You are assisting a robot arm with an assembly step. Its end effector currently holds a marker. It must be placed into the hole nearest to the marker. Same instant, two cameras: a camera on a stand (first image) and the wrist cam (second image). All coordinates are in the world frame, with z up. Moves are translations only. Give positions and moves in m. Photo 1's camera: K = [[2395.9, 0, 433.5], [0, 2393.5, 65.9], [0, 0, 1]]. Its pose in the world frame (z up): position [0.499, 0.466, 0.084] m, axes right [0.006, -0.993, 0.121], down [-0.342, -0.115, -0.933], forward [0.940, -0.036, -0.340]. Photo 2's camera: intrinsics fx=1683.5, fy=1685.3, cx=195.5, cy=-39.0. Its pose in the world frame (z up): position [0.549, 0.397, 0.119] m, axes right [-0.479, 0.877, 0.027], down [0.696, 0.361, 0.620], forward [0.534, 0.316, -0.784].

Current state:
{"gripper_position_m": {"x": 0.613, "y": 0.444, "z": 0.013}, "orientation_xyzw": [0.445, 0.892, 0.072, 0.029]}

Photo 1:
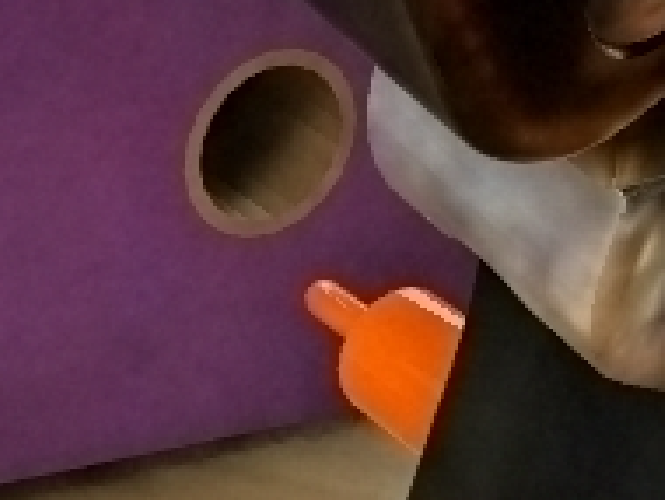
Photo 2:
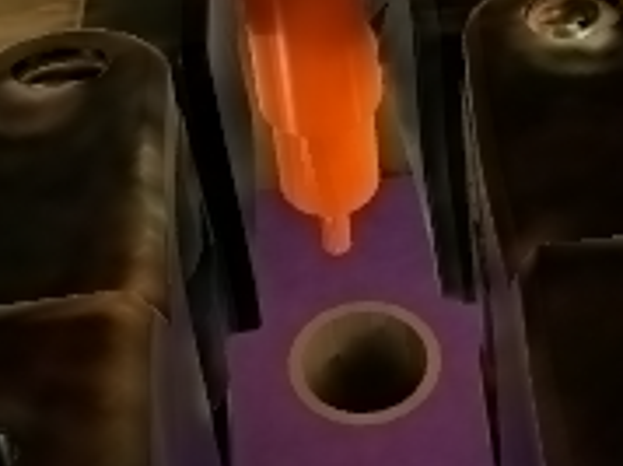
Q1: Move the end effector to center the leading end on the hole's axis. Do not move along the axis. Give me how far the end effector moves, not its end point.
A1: {"x": -0.001, "y": 0.001, "z": 0.009}
